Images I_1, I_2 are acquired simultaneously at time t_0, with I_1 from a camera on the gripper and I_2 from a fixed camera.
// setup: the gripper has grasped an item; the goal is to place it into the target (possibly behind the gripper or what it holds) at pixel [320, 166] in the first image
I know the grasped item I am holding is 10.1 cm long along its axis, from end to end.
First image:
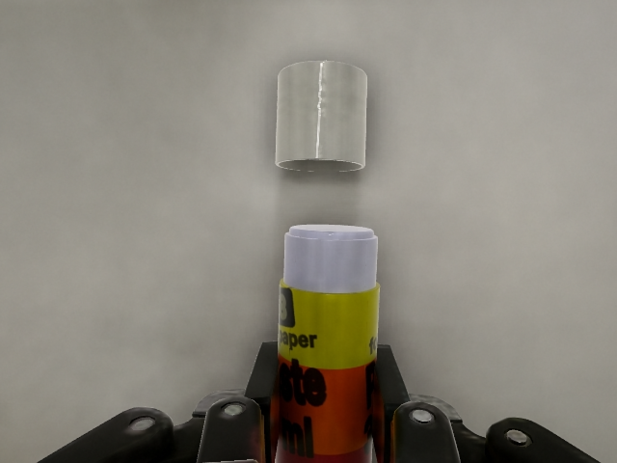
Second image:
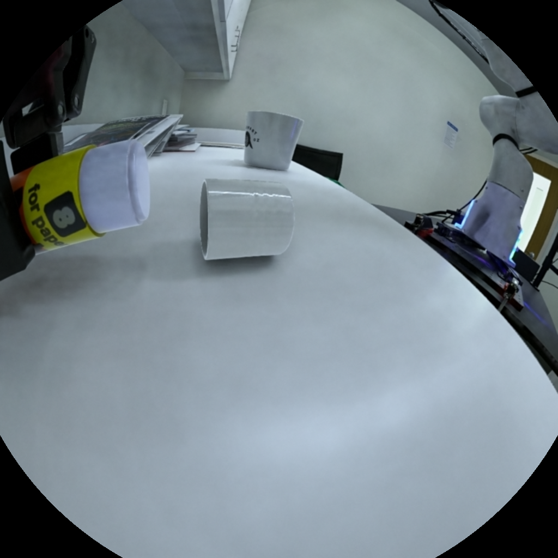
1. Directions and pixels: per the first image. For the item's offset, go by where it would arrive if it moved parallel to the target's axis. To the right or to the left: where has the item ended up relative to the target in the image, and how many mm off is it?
To the right, 4 mm
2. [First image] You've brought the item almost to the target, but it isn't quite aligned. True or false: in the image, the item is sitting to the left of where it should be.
False
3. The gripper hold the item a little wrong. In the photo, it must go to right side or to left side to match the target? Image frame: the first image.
Left side
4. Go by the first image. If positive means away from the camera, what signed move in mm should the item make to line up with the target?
+16 mm
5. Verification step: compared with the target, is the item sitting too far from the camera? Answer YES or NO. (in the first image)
NO
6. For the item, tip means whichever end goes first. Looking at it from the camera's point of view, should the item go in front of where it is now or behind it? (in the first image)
behind
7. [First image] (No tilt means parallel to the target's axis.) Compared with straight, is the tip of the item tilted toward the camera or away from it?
The tip is tilted 5° toward the camera.
